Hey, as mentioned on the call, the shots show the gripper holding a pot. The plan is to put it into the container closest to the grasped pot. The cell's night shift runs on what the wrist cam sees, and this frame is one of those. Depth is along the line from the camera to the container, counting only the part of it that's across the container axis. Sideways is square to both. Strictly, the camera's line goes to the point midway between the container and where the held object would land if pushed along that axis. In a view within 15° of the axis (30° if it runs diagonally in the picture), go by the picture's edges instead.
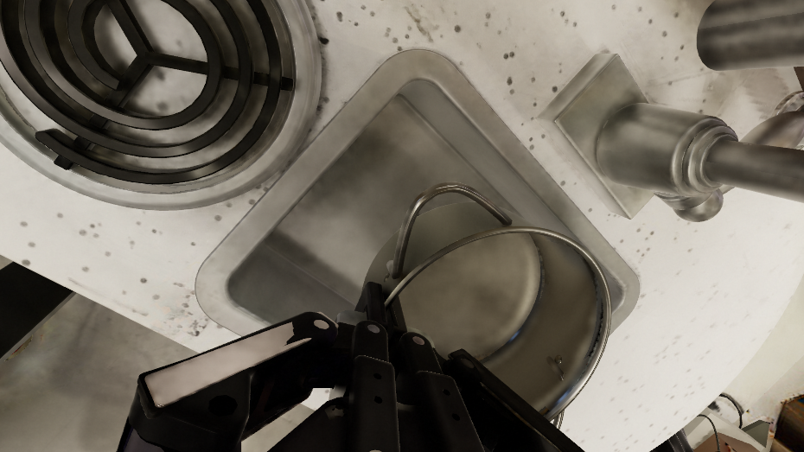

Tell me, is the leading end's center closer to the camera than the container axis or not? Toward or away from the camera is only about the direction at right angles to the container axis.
yes

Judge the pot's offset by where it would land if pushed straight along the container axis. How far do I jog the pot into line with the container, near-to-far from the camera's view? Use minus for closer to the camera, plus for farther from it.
+7.0 mm

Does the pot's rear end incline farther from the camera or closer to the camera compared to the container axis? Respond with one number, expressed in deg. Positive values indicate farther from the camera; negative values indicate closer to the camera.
0
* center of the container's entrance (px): [459, 294]
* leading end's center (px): [454, 288]
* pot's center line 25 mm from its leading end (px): [469, 310]
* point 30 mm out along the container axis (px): [477, 321]
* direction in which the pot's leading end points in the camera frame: [-0.28, -0.31, 0.91]
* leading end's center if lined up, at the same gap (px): [459, 295]
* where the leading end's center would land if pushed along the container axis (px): [453, 287]
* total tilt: 0°
